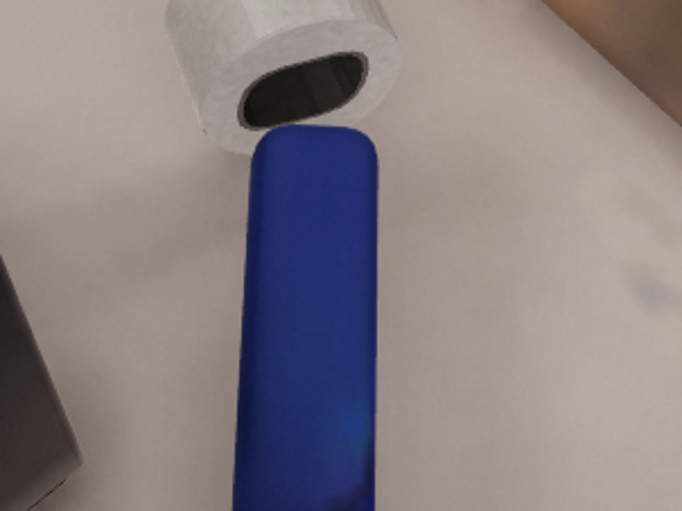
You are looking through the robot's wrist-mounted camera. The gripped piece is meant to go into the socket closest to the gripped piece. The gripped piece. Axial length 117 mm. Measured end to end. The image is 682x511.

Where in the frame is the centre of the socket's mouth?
[303, 91]
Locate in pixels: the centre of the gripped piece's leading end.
[315, 133]
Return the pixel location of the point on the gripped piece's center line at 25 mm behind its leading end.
[310, 286]
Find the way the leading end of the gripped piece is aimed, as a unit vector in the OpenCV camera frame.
[0.01, -0.93, 0.36]
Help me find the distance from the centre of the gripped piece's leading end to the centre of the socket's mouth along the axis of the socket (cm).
0.9 cm
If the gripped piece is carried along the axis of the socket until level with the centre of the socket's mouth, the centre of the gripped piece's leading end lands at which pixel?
[294, 84]
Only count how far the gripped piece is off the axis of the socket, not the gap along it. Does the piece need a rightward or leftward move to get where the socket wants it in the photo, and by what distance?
Rightward, 1 mm
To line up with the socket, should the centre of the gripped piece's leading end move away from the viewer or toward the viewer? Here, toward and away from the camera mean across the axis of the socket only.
Away
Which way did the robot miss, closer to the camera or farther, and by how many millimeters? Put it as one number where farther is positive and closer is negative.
-3 mm
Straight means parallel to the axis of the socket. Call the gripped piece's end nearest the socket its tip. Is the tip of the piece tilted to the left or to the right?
The tip is tilted to the right.
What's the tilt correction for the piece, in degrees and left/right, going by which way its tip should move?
21.6° left
